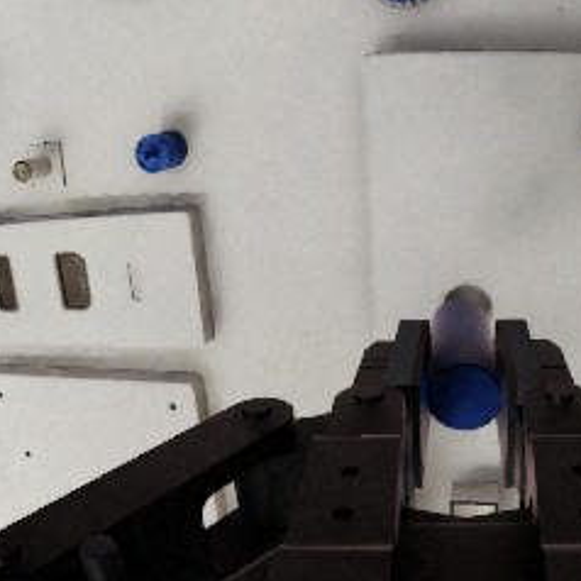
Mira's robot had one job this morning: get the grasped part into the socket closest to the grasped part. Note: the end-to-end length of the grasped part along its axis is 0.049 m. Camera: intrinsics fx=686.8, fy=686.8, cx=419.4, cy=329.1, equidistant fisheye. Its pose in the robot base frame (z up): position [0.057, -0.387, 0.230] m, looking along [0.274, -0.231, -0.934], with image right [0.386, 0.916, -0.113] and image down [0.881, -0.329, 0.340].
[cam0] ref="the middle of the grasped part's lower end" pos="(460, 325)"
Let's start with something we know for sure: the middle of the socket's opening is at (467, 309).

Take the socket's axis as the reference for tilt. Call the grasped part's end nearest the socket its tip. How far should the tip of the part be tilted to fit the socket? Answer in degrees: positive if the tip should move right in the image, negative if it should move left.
+4°
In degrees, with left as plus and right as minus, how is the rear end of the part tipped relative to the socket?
-4°
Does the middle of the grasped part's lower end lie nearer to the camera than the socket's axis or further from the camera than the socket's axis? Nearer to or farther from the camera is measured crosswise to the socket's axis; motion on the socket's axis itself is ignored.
nearer
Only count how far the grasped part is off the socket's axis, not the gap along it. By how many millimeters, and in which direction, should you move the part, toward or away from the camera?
6.2 mm away from the camera
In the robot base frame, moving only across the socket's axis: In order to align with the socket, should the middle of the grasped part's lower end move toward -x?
no
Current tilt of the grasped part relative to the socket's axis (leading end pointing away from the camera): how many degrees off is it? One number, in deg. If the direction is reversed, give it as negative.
2
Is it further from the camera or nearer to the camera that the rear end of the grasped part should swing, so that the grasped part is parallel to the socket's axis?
further
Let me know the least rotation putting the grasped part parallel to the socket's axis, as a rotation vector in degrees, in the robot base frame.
[5, 0, 0]
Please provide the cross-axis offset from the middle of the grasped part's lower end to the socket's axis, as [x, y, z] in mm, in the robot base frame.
[5.9, -2.1, 0.0]
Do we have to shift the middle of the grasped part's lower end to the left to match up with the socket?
no
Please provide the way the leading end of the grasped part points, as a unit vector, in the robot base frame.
[0.00, -0.08, -1.00]
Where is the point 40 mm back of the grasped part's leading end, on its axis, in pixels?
(464, 381)
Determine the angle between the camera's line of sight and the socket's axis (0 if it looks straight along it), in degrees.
18 degrees
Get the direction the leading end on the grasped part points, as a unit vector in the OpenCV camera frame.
[0.04, -0.31, 0.95]
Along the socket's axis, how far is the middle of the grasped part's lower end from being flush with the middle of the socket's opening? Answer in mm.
32.6 mm
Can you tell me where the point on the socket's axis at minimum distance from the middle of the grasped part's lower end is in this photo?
(461, 346)
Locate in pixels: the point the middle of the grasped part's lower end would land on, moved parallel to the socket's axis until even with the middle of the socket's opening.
(466, 291)
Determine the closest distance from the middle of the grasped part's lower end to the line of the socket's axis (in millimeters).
6.3 mm
